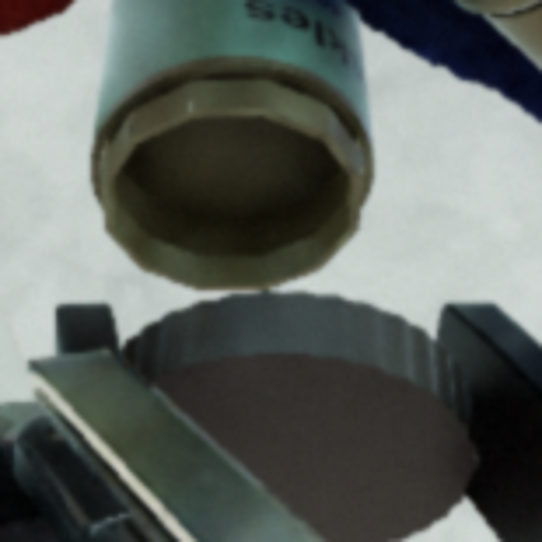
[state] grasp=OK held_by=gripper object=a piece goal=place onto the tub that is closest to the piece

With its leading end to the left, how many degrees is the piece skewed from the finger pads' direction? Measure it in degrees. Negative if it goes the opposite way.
-9
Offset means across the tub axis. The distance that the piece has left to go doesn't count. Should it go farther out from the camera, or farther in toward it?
Farther out from the camera, 3.7 mm.
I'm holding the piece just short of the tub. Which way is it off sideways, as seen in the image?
Right.
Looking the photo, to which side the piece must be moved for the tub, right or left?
Left
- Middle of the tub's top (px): x=229, y=208
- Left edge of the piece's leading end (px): x=101, y=402
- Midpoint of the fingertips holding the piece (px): x=266, y=362
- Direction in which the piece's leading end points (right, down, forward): [0.14, -0.74, 0.66]
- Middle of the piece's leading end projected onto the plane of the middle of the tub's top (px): x=274, y=191
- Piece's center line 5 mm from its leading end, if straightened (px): x=280, y=437
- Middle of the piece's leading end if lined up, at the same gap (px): x=226, y=421
